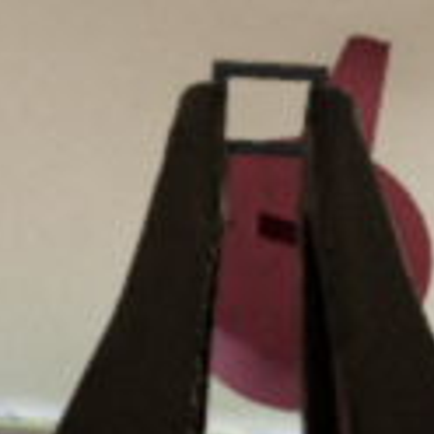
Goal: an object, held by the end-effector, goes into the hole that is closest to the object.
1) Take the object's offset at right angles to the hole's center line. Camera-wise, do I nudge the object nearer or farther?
farther
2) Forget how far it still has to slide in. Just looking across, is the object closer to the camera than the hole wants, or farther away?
closer
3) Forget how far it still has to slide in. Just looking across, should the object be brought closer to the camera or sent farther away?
farther away
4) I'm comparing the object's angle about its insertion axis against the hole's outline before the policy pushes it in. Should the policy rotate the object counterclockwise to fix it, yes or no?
No.
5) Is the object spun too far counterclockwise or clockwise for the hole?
Counterclockwise
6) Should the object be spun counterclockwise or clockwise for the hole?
Clockwise
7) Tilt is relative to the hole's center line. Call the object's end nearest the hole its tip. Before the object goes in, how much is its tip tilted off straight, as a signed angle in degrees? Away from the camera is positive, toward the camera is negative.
+6°
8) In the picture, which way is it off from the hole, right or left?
left
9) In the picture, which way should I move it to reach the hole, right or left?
right
